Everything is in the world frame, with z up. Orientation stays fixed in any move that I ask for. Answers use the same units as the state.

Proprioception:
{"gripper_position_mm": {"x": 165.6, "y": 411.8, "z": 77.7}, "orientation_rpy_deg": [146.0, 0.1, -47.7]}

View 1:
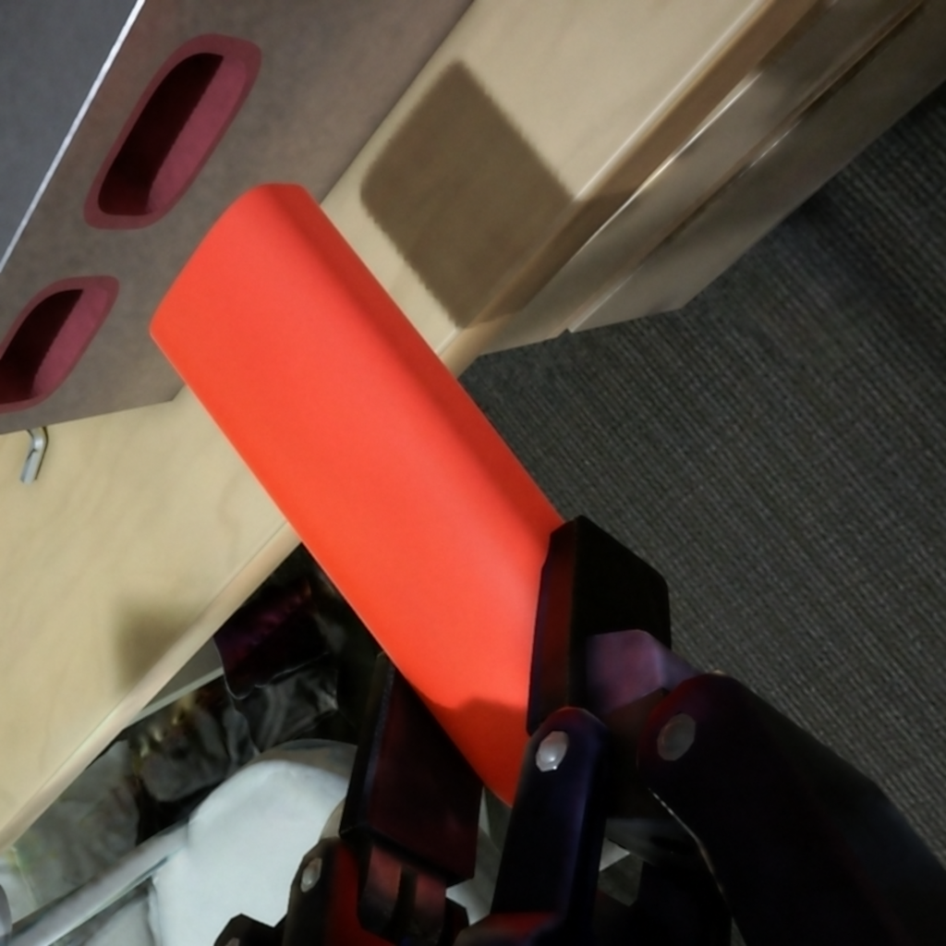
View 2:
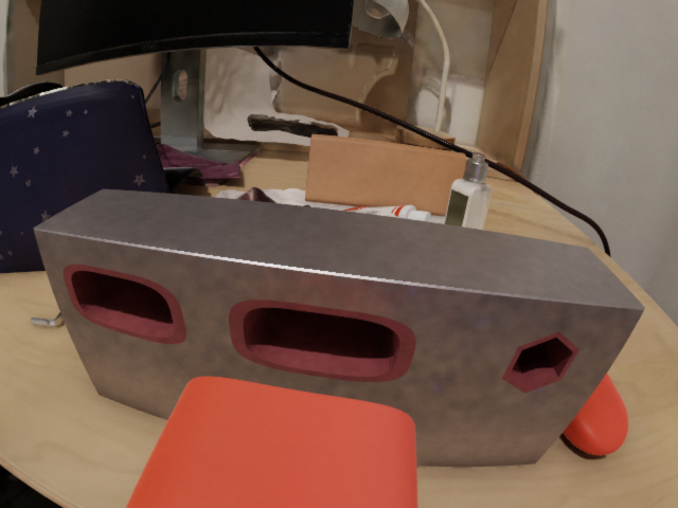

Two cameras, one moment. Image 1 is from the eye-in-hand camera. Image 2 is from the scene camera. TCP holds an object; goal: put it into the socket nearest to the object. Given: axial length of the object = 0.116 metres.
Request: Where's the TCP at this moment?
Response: {"x": 165.6, "y": 411.8, "z": 77.7}
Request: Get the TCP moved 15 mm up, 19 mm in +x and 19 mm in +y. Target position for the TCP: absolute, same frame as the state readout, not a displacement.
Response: {"x": 184.6, "y": 430.8, "z": 92.7}
